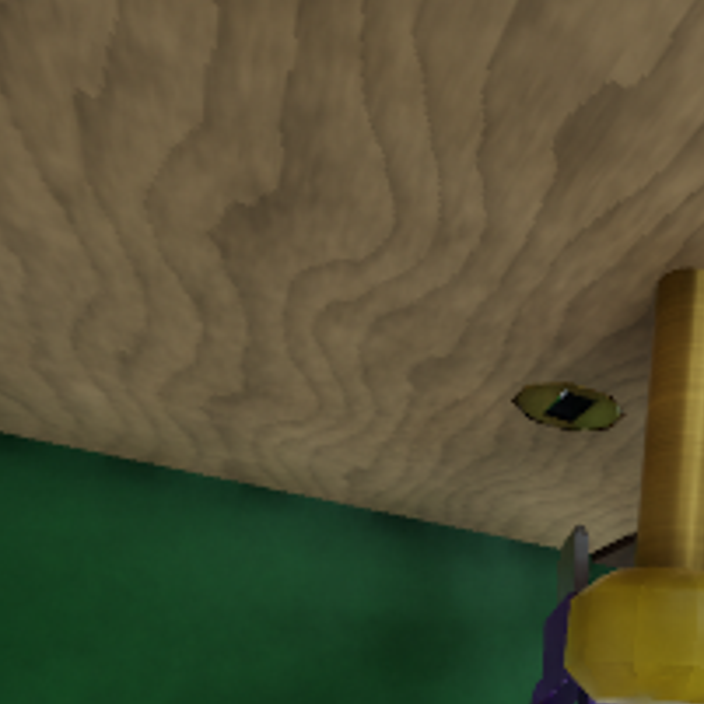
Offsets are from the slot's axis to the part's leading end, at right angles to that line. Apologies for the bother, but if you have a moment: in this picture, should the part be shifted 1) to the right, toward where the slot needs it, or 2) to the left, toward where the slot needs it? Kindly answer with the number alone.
2
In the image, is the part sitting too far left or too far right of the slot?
Right
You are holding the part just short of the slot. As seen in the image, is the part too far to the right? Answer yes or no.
Yes
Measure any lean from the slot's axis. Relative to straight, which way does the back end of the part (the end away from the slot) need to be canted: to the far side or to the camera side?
Far side
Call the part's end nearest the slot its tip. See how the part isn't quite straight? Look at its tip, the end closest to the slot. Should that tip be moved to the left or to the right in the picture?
Right
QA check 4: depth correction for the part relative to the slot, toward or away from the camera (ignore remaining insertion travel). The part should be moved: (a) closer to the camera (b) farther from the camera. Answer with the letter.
a
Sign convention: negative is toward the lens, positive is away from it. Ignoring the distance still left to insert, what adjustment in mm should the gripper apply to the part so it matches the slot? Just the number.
-6
